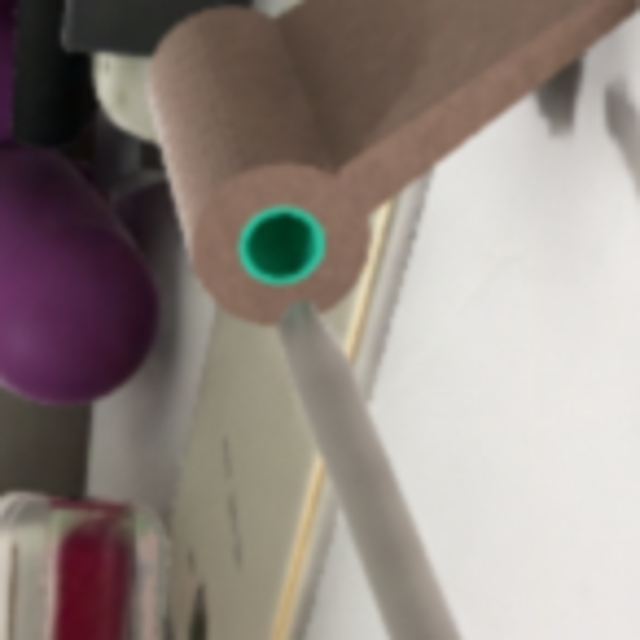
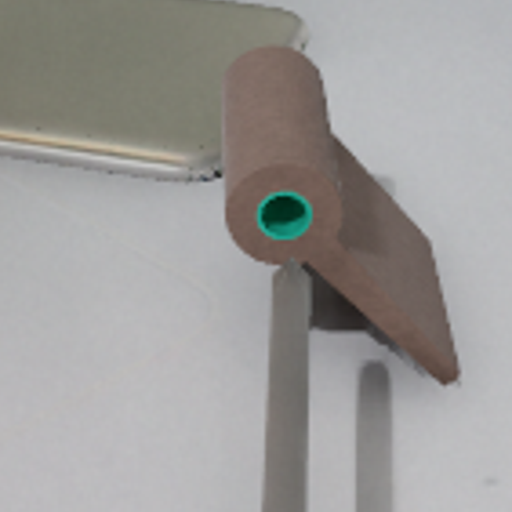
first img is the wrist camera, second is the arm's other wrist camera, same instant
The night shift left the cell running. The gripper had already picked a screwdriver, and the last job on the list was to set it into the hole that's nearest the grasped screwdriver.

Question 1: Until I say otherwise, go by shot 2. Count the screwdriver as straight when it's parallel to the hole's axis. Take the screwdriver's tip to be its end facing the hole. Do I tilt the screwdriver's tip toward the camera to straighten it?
No.

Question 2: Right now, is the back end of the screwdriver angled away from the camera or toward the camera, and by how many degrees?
Away from the camera, 2.9 degrees

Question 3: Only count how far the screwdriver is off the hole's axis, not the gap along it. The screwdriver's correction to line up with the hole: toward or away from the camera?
Away

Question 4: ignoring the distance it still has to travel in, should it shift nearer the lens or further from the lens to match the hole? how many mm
further from the lens, 0.6 mm

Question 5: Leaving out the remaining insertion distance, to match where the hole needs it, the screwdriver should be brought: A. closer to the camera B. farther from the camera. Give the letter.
B

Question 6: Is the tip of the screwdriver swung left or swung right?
It's swung right.
